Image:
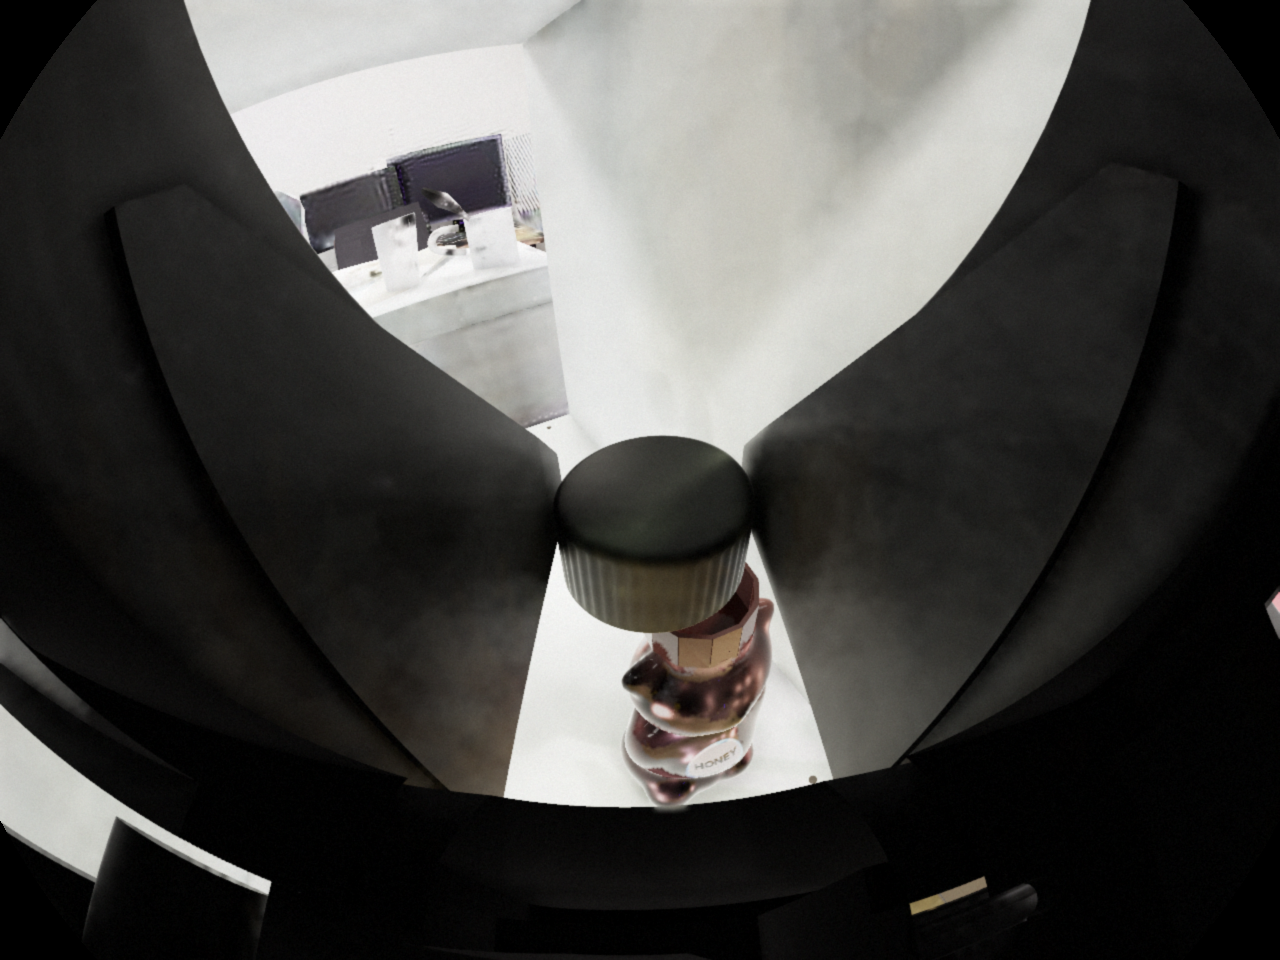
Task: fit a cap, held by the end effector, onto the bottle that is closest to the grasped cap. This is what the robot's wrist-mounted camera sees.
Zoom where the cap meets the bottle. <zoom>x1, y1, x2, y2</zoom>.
<zoom>470, 510, 860, 900</zoom>
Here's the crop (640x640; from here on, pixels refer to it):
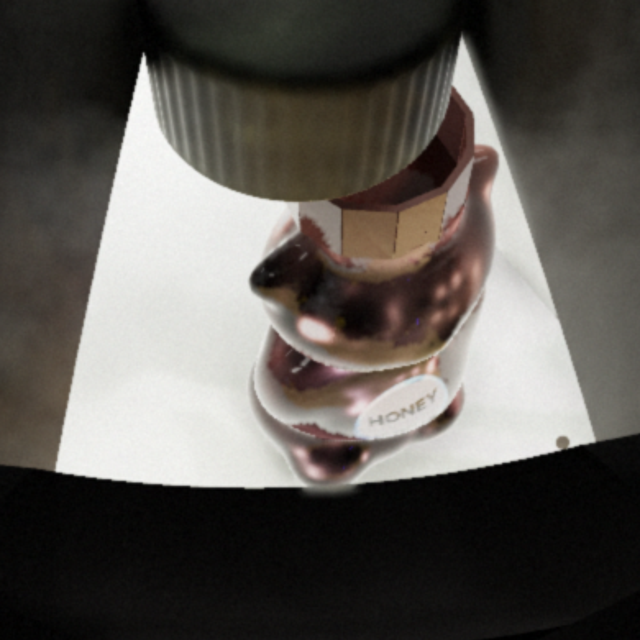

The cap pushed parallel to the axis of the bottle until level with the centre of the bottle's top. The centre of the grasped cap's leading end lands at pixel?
(308, 207)

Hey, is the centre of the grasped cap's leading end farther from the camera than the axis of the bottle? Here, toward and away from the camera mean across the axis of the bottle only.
no

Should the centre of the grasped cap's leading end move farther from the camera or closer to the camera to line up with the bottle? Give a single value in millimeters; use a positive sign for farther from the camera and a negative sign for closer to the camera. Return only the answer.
15.7

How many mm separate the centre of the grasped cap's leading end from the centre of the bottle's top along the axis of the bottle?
30.8 mm

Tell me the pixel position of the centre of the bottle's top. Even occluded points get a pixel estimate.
(376, 129)

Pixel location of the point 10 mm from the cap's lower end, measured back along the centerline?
(300, 23)

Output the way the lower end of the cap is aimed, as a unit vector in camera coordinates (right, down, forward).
[0.03, 0.76, 0.65]

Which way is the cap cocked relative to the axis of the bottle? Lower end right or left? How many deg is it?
1° left

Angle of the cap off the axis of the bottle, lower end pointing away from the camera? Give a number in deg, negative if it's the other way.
1

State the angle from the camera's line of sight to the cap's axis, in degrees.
40

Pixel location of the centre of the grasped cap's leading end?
(301, 77)
